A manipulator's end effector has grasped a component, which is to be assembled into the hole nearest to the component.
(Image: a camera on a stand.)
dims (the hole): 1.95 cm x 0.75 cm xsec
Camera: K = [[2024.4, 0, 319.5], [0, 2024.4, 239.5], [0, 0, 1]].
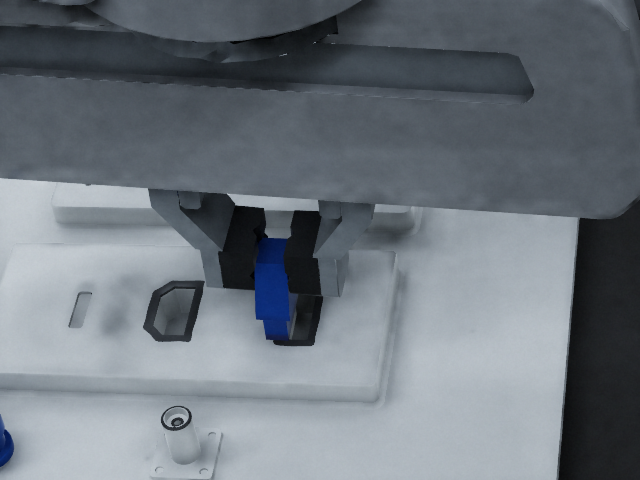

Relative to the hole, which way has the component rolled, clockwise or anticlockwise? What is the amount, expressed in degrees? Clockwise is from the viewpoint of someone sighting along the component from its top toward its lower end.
0°

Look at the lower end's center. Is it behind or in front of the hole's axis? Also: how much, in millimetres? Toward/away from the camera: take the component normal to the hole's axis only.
0.7 mm in front

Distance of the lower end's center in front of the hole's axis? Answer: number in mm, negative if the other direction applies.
0.7

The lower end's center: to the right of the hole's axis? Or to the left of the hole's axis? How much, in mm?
4.9 mm left

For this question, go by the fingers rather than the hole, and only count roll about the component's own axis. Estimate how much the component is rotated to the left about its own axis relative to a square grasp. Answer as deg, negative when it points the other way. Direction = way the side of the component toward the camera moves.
-2

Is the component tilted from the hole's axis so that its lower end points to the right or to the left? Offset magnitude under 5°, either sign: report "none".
none

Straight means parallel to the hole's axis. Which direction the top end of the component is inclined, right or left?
It is inclined to the right.

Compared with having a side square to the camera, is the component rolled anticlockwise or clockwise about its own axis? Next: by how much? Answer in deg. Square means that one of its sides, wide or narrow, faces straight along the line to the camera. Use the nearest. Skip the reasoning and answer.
15° clockwise

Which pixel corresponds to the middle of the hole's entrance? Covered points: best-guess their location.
(299, 313)

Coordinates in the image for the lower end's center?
(282, 315)

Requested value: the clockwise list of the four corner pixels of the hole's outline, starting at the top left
(292, 287), (317, 288), (307, 340), (281, 339)

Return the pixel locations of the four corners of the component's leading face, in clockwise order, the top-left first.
(276, 291), (298, 292), (289, 340), (265, 339)

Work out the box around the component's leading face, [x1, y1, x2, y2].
[265, 291, 298, 340]

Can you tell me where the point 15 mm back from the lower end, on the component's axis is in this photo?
(277, 279)

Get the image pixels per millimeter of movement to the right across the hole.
3.5

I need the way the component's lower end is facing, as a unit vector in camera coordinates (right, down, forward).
[0.08, 0.70, 0.71]

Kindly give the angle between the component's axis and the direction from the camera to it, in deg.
43

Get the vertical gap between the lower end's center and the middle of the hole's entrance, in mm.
1.4

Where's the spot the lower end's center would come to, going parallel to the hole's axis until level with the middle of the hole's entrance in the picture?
(283, 318)
